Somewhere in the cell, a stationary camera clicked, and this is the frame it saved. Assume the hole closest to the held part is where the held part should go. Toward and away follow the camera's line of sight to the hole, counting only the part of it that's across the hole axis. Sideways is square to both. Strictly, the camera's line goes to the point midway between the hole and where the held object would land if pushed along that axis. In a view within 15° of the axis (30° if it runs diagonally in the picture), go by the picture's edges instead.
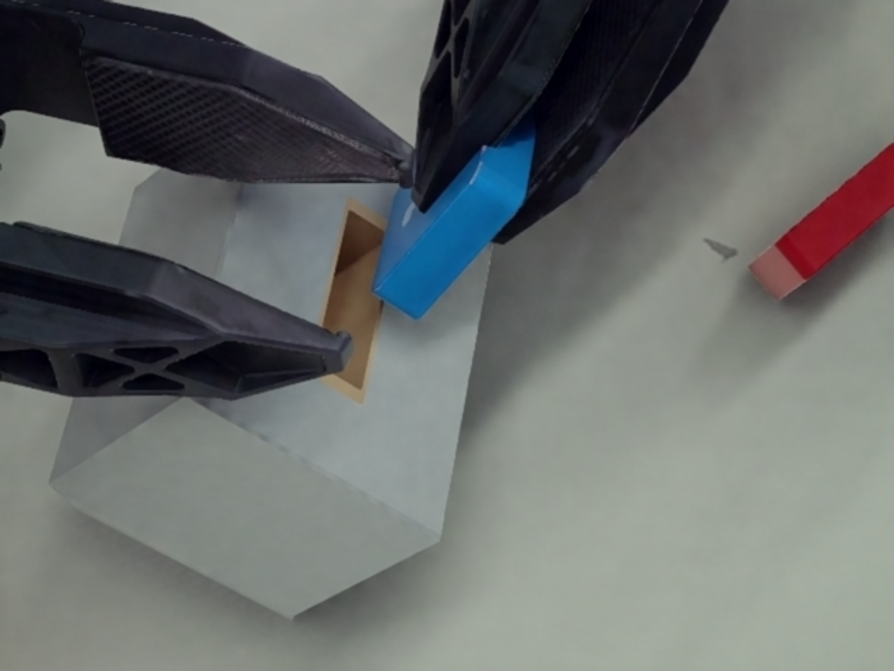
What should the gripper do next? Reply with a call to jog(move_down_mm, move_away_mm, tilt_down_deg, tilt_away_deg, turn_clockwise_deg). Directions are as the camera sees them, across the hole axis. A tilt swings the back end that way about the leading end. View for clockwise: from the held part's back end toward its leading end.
jog(1.4, -11.5, 13, -9, -9)
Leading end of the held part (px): (403, 257)
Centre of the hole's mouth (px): (355, 298)
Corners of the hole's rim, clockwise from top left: (348, 208), (393, 237), (361, 390), (314, 362)
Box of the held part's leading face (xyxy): [368, 192, 437, 326]
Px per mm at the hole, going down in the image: 5.9
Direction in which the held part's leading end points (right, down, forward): [-0.57, 0.61, 0.55]
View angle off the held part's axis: 57°
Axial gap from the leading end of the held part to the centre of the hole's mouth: 4 mm
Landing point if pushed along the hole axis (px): (389, 266)
